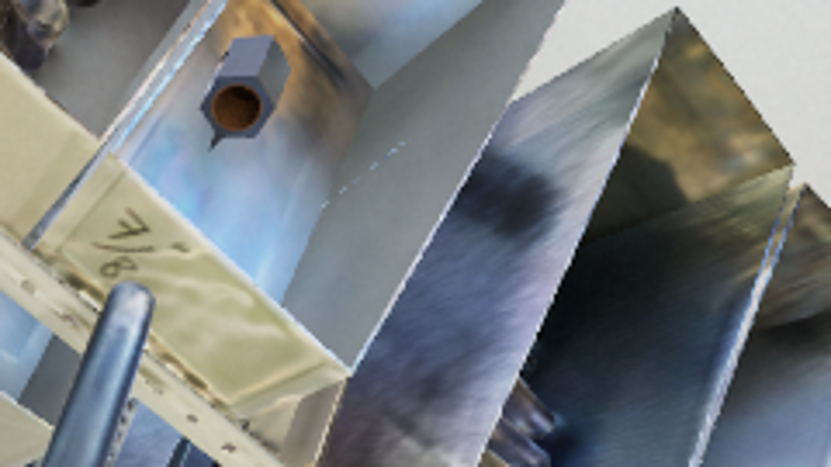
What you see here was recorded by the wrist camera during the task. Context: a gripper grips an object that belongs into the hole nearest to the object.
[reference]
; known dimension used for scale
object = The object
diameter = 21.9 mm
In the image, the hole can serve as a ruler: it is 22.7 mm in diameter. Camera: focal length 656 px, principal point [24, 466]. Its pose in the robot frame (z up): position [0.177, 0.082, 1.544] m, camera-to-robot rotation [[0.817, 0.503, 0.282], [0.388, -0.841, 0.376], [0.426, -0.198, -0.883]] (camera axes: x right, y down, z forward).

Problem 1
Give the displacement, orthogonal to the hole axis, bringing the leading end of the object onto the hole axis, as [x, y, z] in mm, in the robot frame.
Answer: [11.0, 0.0, -2.4]
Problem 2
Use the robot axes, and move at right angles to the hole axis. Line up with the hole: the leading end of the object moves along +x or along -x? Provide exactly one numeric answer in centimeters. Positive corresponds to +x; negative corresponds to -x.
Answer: 1.10
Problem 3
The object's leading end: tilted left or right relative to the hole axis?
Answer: Left
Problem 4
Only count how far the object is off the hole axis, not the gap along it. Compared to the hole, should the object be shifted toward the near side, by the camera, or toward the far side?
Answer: Toward the far side, 6.4 mm.
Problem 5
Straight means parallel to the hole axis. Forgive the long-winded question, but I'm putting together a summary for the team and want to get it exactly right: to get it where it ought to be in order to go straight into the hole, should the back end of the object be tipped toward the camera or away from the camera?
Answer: Away
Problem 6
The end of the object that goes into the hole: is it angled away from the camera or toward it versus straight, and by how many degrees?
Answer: Away from the camera, 8°
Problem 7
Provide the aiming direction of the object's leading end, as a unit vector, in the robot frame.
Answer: [0.00, 0.99, -0.15]
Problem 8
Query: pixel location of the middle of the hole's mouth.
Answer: [236, 108]
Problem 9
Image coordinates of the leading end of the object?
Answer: [132, 299]
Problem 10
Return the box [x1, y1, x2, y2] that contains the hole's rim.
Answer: [214, 86, 259, 128]
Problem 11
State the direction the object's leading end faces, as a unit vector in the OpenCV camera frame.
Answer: [0.32, -0.80, 0.50]
